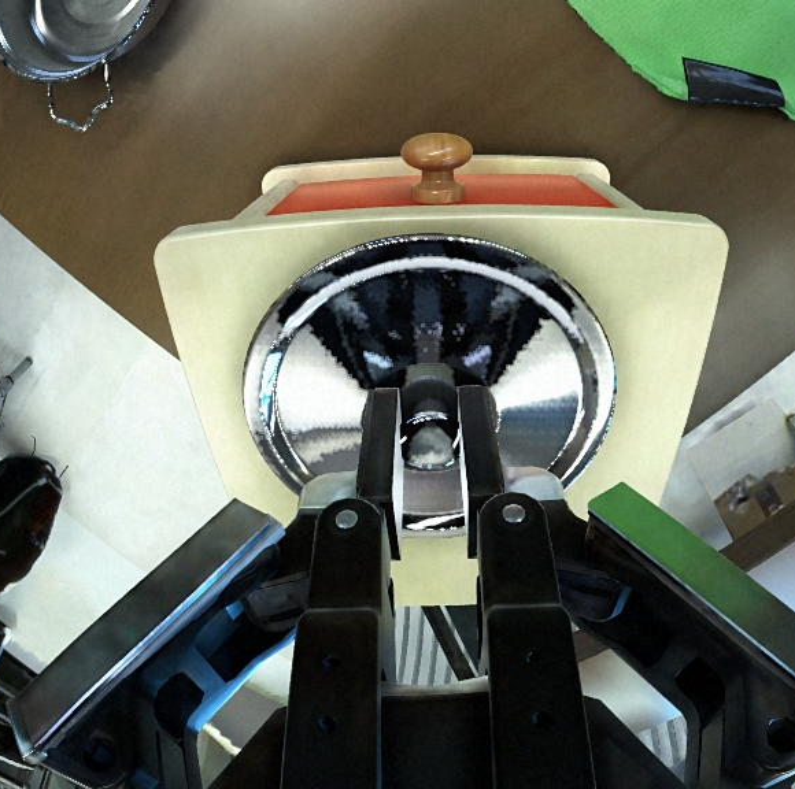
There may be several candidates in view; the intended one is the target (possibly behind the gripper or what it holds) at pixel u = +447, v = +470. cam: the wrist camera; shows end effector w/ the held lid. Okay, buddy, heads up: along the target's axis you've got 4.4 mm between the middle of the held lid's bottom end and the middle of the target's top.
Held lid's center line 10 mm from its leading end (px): [419, 430]
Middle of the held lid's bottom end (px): [419, 405]

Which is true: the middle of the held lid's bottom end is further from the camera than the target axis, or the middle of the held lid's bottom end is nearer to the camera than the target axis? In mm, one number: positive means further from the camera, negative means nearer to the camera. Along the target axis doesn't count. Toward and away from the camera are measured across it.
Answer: -27.6

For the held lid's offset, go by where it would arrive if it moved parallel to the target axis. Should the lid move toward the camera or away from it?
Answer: away

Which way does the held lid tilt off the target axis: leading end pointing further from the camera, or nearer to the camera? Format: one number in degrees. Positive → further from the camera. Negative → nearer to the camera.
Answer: -1
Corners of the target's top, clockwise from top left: [144, 244], [736, 228], [626, 593], [272, 604]
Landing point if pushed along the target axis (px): [419, 395]

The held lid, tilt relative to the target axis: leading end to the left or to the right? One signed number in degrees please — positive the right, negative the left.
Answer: -1
